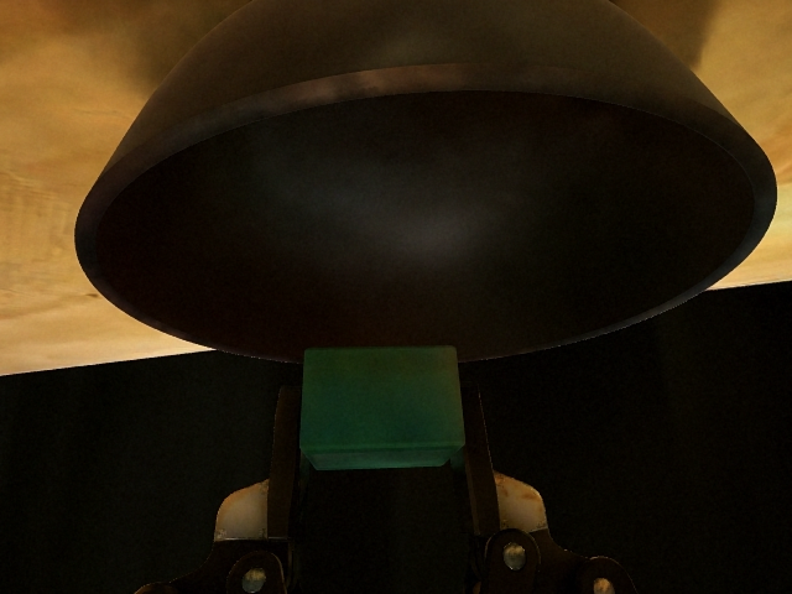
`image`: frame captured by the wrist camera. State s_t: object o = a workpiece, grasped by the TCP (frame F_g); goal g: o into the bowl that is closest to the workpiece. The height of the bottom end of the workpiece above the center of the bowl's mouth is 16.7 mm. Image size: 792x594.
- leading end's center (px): (379, 367)
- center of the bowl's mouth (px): (419, 304)
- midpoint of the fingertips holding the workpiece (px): (379, 386)
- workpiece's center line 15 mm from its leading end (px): (380, 418)
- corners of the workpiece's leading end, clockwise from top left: (304, 346), (456, 343), (437, 384), (317, 387)
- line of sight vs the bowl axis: 71 degrees
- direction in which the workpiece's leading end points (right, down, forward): [-0.04, -0.89, 0.46]
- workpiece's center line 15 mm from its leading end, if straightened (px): (380, 419)
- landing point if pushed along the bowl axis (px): (377, 314)

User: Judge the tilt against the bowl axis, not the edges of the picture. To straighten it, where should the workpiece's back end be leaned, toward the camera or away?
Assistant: It should be leaned away from the camera.

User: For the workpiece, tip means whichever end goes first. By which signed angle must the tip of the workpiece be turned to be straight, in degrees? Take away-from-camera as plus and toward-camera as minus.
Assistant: -7°

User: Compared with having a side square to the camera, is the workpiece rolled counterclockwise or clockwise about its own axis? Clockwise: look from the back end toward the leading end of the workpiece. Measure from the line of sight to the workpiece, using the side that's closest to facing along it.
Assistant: clockwise

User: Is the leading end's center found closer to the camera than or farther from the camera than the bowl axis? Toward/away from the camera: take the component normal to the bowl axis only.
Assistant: farther

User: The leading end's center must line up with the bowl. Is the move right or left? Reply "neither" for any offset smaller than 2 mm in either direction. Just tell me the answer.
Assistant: right
